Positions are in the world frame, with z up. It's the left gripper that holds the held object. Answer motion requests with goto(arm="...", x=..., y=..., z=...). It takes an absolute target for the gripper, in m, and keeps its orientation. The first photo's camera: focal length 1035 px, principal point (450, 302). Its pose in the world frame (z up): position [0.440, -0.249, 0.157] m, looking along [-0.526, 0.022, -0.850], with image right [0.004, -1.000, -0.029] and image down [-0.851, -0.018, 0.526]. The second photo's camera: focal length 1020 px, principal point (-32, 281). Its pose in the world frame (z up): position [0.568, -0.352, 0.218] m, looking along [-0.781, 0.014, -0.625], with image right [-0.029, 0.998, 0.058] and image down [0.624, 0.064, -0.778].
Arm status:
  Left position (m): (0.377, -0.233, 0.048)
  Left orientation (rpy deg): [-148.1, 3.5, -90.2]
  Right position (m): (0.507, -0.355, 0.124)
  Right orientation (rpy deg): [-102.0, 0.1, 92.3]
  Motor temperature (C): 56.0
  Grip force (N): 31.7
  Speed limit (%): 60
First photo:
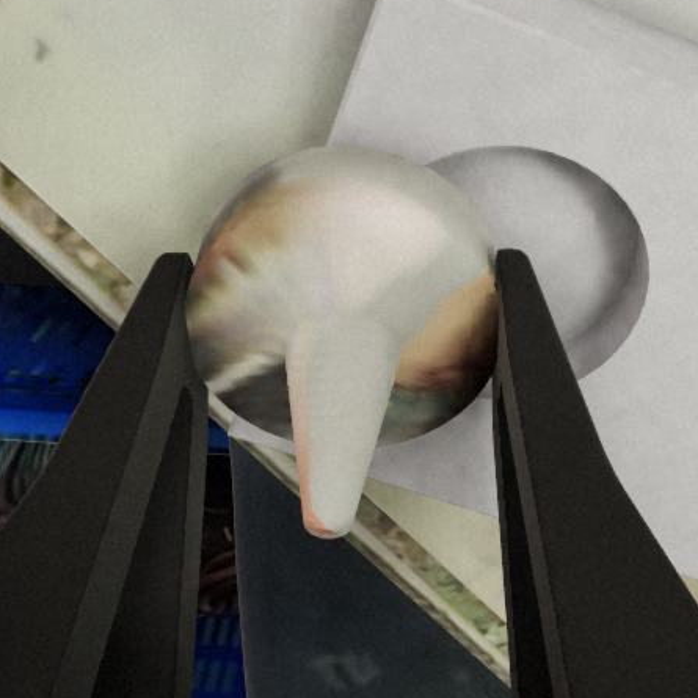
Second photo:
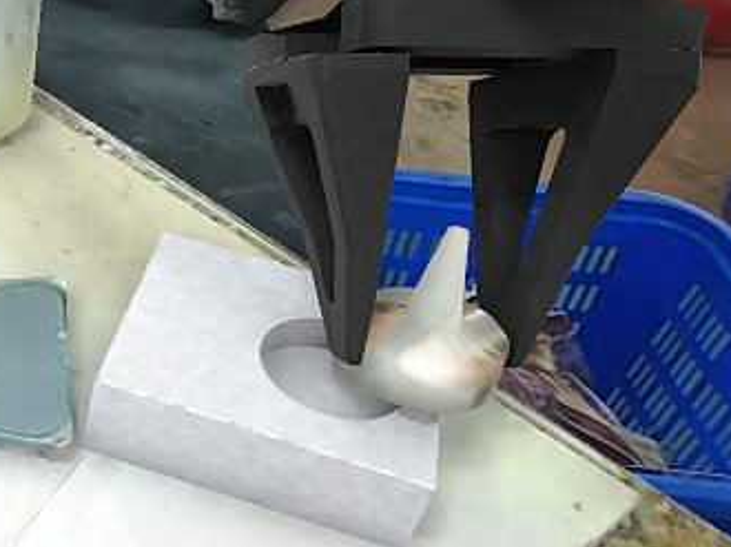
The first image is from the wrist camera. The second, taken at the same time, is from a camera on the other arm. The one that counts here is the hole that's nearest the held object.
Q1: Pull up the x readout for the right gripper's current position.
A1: 0.507 m
